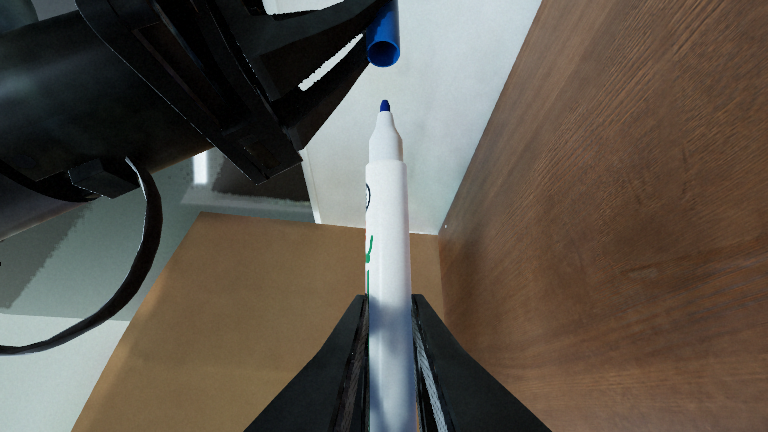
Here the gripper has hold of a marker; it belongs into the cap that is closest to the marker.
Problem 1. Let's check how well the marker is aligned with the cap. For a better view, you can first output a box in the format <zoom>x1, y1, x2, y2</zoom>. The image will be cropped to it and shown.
<zoom>270, 0, 470, 200</zoom>
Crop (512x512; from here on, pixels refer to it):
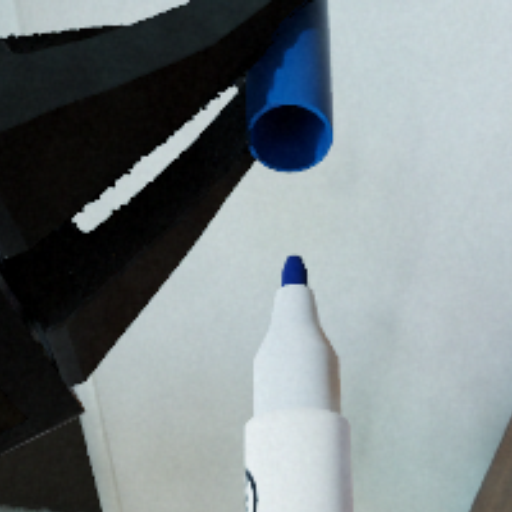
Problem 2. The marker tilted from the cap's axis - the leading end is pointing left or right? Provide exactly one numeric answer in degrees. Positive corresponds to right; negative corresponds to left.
-1
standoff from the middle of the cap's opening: 30.0 mm
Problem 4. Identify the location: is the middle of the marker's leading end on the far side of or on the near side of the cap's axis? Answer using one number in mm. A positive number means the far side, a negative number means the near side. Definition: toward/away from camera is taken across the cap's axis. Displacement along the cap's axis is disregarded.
-7.4
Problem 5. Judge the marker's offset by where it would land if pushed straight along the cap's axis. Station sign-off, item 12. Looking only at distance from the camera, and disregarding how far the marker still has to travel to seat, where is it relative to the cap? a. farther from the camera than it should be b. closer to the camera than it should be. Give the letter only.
b
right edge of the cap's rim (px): [328, 138]
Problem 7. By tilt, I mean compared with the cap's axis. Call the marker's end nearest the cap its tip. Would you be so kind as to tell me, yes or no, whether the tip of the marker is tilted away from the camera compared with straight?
No
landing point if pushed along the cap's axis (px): [293, 101]
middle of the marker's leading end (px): [294, 255]
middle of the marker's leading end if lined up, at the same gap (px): [289, 286]
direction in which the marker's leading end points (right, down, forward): [-0.02, -0.98, 0.18]
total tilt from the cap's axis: 6°
